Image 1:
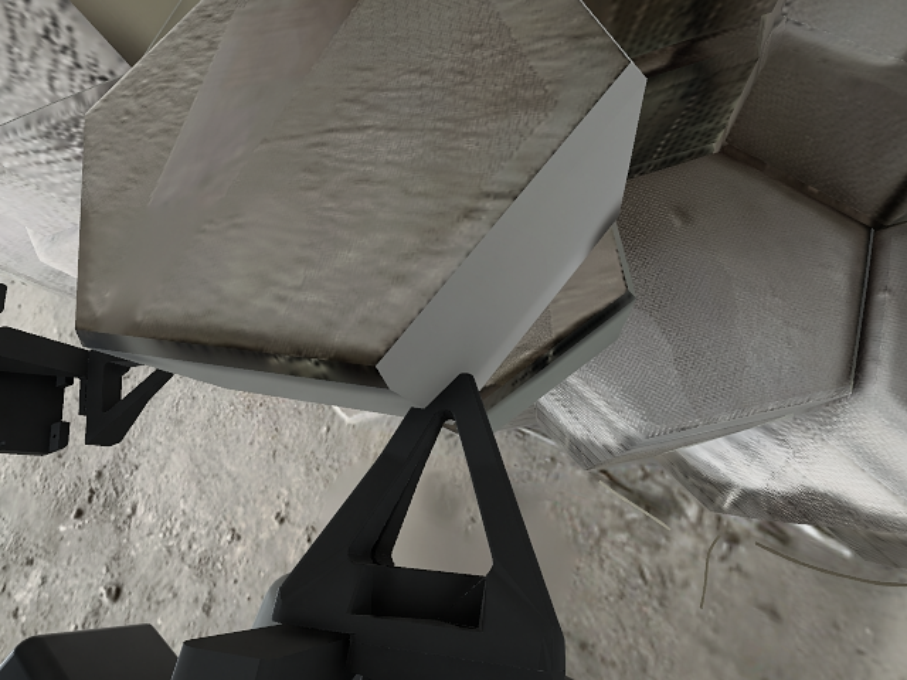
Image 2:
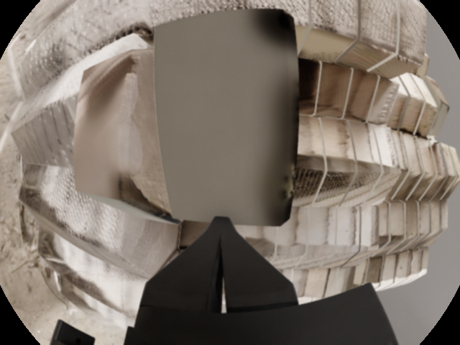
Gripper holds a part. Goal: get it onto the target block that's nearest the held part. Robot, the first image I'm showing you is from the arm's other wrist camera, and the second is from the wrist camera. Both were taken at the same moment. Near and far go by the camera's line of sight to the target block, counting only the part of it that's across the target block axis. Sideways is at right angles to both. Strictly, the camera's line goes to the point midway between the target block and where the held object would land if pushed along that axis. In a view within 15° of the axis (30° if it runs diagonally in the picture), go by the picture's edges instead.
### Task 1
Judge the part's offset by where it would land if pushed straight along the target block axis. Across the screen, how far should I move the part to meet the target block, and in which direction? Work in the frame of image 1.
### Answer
22.0 mm to the right
